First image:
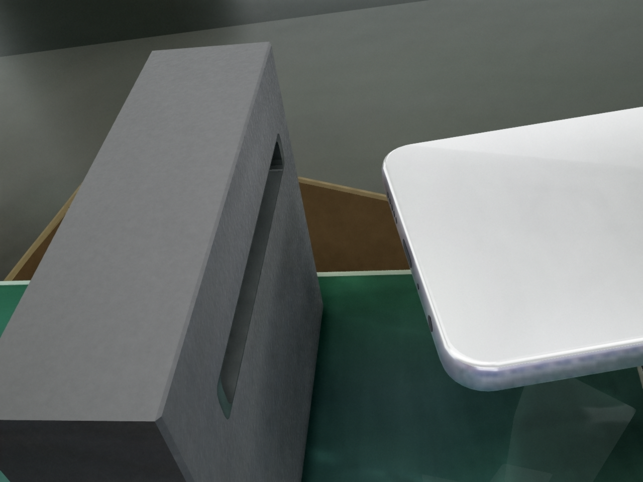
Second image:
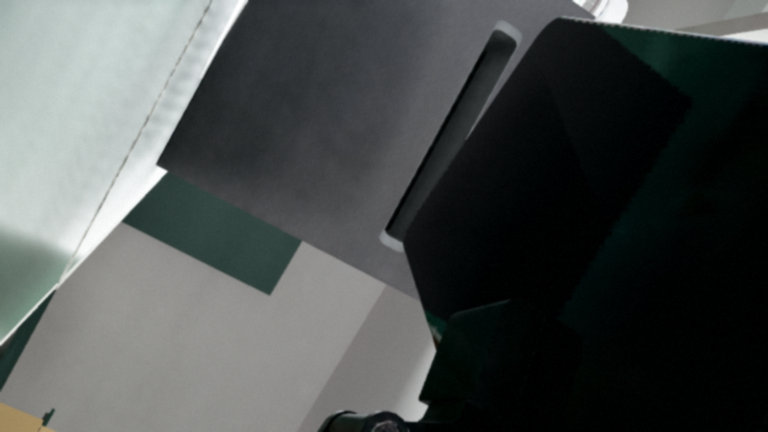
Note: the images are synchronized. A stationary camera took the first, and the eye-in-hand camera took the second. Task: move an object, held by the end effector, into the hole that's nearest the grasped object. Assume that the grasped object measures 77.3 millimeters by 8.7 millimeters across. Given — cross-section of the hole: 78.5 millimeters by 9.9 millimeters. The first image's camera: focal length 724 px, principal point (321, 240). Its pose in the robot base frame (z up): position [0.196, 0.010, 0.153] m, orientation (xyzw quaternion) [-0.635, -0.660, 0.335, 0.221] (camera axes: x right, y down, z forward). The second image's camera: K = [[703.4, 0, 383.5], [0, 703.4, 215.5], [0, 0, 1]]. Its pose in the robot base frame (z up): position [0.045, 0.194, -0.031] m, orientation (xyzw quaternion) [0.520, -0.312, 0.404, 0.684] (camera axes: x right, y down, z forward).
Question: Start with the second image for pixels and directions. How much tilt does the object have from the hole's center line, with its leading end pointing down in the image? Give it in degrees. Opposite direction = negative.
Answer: -11
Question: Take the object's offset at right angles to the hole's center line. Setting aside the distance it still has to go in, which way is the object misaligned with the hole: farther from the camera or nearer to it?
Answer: Nearer
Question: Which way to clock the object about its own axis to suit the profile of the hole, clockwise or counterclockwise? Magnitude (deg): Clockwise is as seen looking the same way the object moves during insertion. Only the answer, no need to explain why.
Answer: 2 degrees counterclockwise
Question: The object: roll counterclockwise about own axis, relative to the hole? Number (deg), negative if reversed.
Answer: -2
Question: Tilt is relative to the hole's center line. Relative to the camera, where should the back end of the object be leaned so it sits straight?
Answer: Away from the camera
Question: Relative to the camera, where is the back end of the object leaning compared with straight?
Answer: Toward the camera
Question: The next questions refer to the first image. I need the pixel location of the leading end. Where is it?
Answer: (406, 254)
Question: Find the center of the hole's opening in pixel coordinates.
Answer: (257, 253)
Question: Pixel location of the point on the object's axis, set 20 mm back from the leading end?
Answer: (492, 240)
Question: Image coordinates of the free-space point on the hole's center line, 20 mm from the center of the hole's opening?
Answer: (342, 251)
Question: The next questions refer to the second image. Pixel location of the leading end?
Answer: (483, 137)
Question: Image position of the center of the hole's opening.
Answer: (451, 136)
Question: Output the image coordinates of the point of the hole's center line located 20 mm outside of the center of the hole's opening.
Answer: (472, 138)
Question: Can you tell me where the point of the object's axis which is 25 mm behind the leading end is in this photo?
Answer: (504, 157)
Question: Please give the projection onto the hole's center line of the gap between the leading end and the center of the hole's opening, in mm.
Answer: 34.7
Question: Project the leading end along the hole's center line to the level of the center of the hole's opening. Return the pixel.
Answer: (445, 134)
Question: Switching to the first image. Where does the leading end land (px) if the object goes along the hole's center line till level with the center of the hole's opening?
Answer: (259, 258)
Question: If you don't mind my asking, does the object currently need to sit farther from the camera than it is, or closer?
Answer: closer
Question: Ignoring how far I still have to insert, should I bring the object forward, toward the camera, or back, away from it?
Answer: I should bring it forward.
